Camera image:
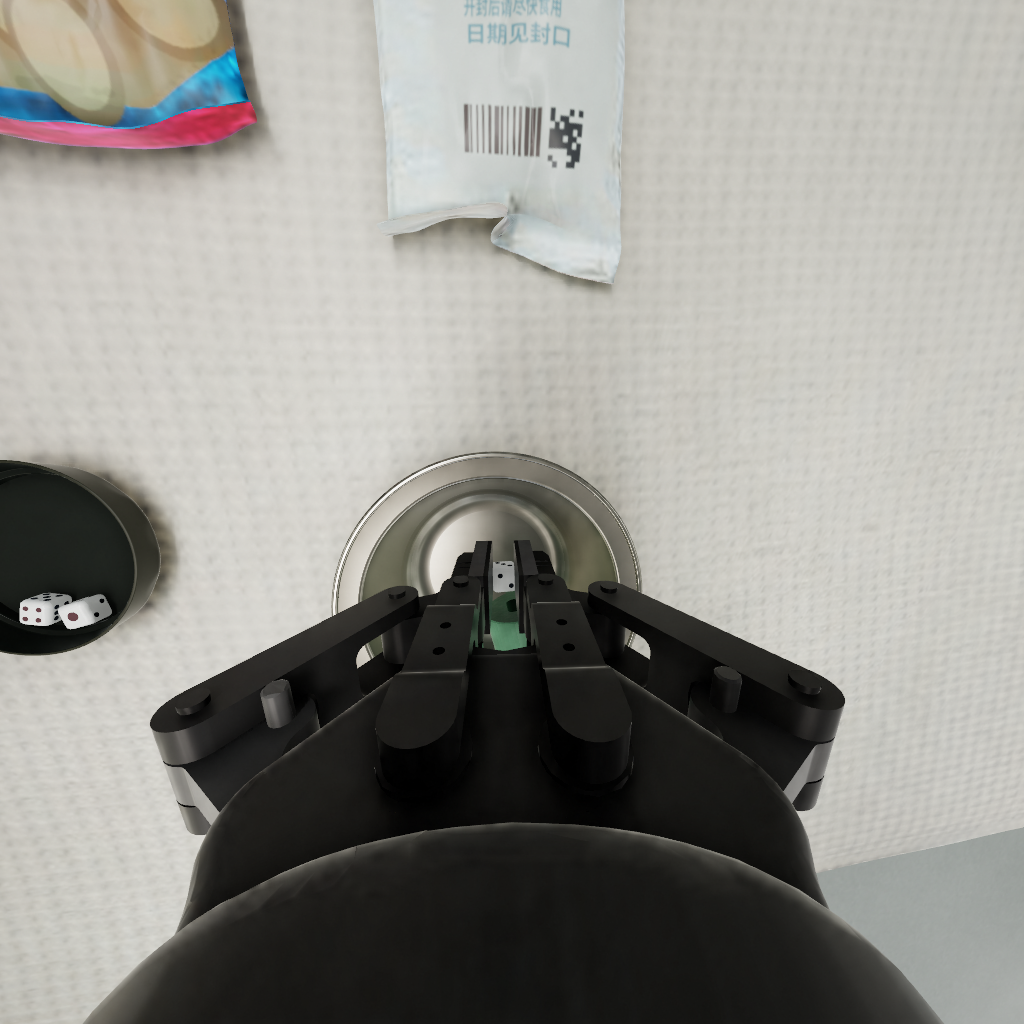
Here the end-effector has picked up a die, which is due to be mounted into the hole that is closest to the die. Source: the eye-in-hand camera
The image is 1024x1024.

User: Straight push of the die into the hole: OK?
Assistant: No. Tilt the die's tail end 13° left, pivoting on its leading end. Twist it 3° clockwise, as seen from its tail end. Shift the die 5 mm right and 2 mm closer to the camera. Then guide it straight in.
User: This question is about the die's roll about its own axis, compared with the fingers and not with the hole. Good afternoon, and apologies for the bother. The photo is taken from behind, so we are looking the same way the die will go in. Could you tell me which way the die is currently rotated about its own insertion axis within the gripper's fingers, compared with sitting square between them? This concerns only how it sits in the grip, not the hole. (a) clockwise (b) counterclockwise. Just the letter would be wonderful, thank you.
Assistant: b
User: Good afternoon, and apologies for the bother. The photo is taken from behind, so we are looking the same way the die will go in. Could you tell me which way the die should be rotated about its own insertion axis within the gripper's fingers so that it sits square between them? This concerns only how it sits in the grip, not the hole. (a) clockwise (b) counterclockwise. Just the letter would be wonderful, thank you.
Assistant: a
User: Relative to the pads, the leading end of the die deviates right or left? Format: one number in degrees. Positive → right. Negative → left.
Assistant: 0
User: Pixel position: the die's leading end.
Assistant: (504, 588)
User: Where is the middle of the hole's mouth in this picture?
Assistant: (520, 603)
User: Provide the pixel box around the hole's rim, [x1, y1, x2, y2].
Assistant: [505, 593, 536, 613]
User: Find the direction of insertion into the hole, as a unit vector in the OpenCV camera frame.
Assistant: [0.24, 0.95, 0.19]
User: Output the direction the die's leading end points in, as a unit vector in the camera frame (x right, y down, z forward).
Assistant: [0.02, 0.98, 0.18]
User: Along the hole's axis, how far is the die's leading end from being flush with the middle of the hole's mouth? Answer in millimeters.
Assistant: 8 mm
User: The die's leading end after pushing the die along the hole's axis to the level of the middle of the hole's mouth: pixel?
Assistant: (508, 604)
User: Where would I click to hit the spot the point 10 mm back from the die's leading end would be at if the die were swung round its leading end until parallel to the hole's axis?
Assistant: (498, 567)
